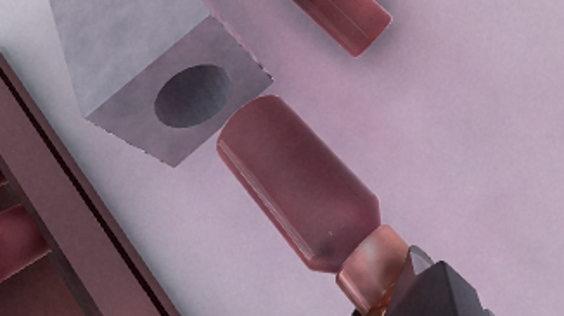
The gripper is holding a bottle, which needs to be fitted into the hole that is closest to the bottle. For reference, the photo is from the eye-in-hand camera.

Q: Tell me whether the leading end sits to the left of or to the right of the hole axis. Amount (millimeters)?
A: right, 7.4 mm
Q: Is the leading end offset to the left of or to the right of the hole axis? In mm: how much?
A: right, 7.4 mm
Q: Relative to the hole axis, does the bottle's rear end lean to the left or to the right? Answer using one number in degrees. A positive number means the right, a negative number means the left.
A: 8
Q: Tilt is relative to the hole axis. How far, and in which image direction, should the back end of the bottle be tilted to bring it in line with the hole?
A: 8° to the left
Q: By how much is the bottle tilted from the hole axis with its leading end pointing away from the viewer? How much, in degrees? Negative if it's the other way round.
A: -12
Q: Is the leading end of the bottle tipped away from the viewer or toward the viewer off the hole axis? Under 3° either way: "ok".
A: toward
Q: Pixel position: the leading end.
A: (247, 122)
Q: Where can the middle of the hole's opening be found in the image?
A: (194, 97)
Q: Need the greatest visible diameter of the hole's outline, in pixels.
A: 83 px
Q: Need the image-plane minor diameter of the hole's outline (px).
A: 55 px
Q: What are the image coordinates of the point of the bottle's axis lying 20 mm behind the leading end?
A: (305, 187)
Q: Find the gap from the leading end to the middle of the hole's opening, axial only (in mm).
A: 16.0 mm
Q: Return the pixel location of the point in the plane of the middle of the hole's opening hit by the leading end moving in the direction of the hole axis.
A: (219, 79)
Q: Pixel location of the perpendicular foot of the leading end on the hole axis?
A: (220, 142)
